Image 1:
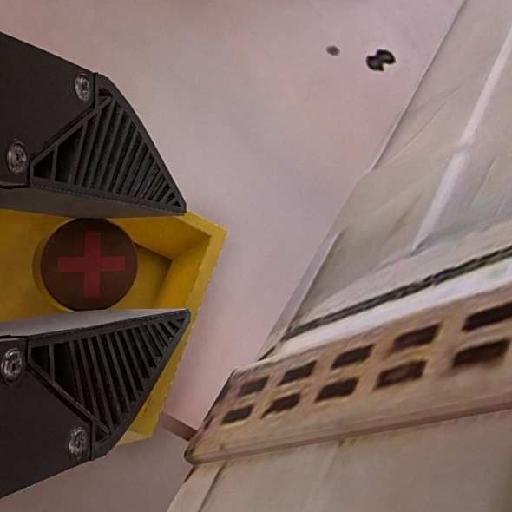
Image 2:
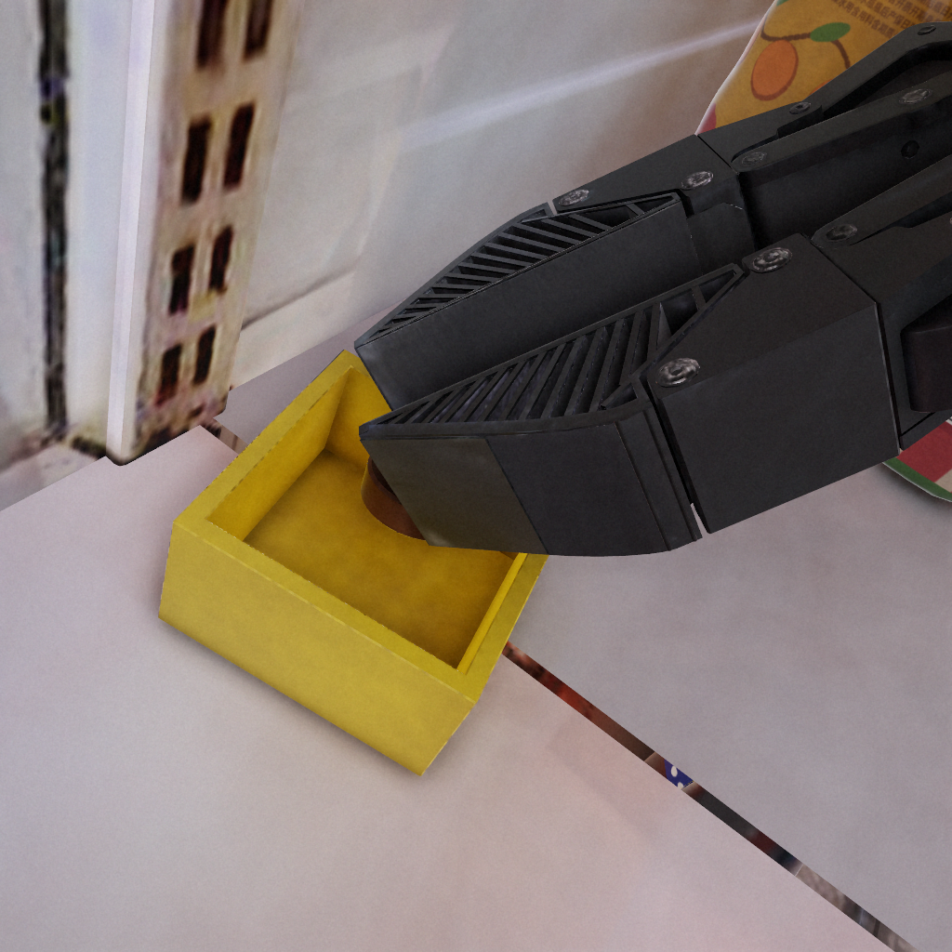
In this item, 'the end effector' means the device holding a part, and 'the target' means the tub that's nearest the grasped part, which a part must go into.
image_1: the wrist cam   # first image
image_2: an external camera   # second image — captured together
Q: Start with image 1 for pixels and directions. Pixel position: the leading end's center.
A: [81, 264]
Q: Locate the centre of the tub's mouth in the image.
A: [86, 280]
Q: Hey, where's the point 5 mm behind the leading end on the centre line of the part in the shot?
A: [89, 264]
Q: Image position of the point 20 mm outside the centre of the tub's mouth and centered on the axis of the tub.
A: [115, 260]
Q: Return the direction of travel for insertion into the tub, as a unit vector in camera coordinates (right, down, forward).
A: [-0.65, 0.33, 0.69]
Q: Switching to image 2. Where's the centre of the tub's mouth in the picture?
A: [401, 502]
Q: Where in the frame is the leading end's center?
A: [420, 502]
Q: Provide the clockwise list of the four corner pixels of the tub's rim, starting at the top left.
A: [350, 365], [561, 489], [465, 674], [205, 518]
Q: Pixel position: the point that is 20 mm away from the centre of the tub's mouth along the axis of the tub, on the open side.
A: [432, 433]
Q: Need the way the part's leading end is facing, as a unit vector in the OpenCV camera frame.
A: [-0.29, 0.78, 0.55]
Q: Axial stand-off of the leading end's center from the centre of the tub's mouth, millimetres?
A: 4.4 mm
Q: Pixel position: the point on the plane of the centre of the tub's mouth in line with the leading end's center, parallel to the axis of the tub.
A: [413, 516]
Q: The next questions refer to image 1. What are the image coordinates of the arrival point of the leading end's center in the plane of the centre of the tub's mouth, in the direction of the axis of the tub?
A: [75, 269]
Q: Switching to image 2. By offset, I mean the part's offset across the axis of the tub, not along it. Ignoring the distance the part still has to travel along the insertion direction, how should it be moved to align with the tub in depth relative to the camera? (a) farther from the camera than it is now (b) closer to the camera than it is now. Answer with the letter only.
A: a
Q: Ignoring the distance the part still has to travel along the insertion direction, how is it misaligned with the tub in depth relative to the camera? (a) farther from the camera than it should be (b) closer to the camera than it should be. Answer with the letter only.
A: b
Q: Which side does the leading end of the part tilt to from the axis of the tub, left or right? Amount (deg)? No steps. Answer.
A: 6° right
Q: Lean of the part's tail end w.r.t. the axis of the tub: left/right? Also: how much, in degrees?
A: 6° left
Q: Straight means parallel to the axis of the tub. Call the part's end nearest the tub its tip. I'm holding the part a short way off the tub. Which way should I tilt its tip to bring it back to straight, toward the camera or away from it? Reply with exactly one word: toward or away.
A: away
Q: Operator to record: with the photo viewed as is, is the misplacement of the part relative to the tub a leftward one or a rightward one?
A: Rightward
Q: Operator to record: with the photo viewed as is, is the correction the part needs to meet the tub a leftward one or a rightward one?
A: Leftward
